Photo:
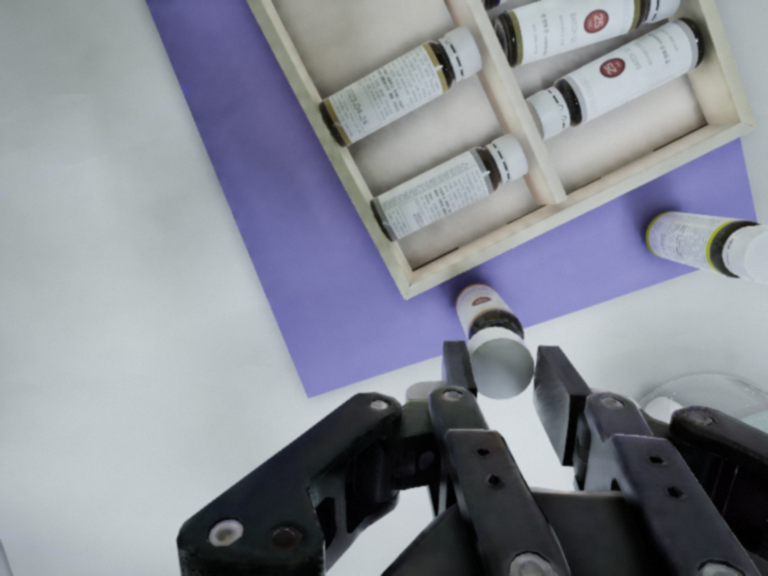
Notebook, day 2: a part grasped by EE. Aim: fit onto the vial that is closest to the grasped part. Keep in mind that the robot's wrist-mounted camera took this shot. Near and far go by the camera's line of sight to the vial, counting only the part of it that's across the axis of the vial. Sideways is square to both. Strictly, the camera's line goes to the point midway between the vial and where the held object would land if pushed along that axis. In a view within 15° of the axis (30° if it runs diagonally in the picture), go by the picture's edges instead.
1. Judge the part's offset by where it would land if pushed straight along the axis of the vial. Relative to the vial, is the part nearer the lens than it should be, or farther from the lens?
Nearer
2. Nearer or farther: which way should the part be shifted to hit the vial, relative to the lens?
Farther
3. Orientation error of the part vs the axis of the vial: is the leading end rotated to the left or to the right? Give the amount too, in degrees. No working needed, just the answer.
Right, 1°
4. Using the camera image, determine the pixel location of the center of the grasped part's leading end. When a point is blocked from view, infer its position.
(494, 355)
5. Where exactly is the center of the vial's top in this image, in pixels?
(500, 343)
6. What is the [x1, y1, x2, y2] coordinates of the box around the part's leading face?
[464, 326, 525, 383]
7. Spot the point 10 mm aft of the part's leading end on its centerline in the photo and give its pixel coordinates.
(499, 365)
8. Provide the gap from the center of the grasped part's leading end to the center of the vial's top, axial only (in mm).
35 mm
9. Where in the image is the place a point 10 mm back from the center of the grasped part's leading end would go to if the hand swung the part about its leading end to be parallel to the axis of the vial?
(500, 365)
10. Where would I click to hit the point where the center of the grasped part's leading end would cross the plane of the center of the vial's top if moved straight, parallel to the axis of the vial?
(479, 326)
